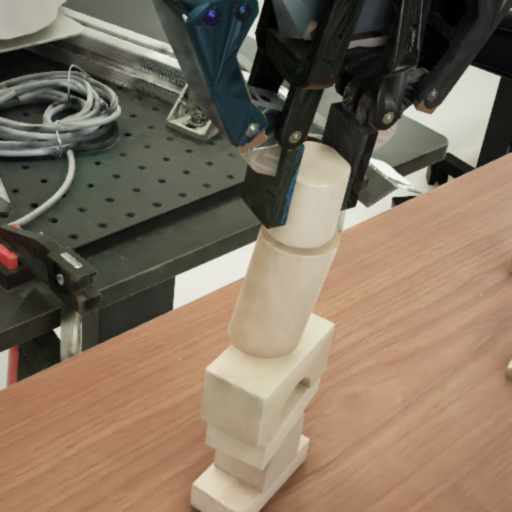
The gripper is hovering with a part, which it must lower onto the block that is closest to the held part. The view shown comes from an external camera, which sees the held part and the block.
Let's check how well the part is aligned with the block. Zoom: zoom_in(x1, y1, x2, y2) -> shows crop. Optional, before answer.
zoom_in(230, 140, 380, 290)
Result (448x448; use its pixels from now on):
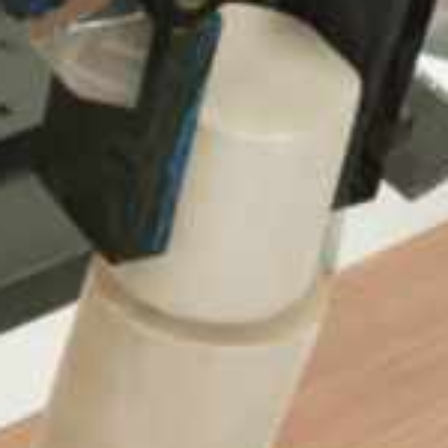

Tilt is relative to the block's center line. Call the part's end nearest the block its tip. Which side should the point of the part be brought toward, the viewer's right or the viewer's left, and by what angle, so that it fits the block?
The viewer's right, 3°

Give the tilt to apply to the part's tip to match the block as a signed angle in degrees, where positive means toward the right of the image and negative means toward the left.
+3°

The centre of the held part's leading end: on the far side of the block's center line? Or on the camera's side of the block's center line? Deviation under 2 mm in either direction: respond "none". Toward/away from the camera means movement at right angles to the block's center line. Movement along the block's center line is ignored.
none

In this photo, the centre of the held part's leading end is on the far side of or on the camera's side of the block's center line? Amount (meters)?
far side, 0.001 m

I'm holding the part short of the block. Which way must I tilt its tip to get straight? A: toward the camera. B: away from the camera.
A

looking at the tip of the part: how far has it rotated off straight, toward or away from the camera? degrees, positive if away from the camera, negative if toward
+5°
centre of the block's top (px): (210, 277)
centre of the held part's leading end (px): (204, 254)
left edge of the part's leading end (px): (95, 231)
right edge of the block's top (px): (330, 297)
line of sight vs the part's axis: 53°
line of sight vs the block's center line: 58°
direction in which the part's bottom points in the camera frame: [-0.15, 0.76, 0.64]
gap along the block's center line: 0.003 m
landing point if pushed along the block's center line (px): (201, 271)
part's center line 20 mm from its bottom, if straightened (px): (225, 121)
